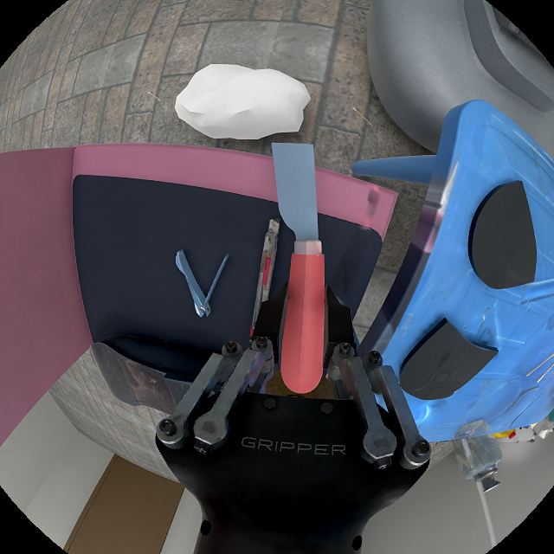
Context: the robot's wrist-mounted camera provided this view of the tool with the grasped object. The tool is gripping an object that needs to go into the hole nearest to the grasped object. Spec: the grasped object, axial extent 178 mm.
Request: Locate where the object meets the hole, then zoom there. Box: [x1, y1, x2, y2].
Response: [220, 240, 420, 440]
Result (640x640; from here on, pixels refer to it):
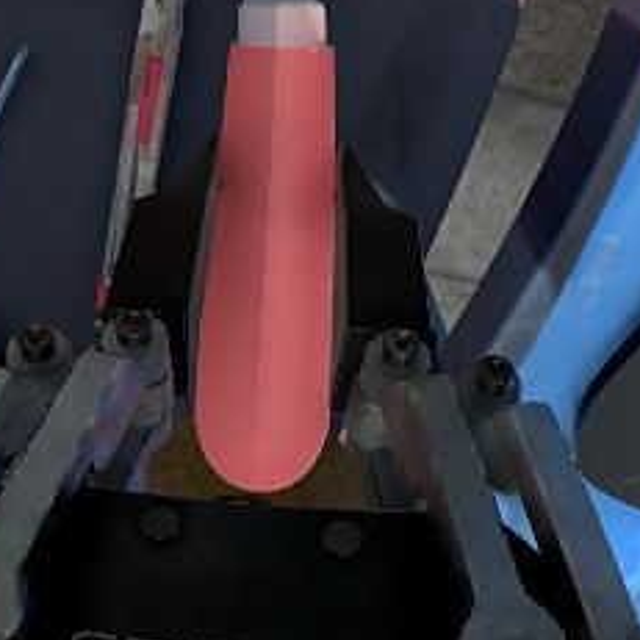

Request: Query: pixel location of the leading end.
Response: [258, 477]

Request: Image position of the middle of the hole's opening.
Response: [256, 507]

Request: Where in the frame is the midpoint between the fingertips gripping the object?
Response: [278, 145]

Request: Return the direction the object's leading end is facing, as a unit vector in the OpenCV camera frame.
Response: [0.01, 0.98, 0.20]

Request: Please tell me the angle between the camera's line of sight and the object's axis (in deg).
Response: 52

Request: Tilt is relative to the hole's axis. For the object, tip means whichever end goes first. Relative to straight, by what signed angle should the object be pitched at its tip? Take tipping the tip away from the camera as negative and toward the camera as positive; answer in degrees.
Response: -10°

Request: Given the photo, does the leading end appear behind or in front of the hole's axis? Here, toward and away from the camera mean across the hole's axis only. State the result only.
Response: In front

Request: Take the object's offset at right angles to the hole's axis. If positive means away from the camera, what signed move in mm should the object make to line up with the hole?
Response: +2.7 mm
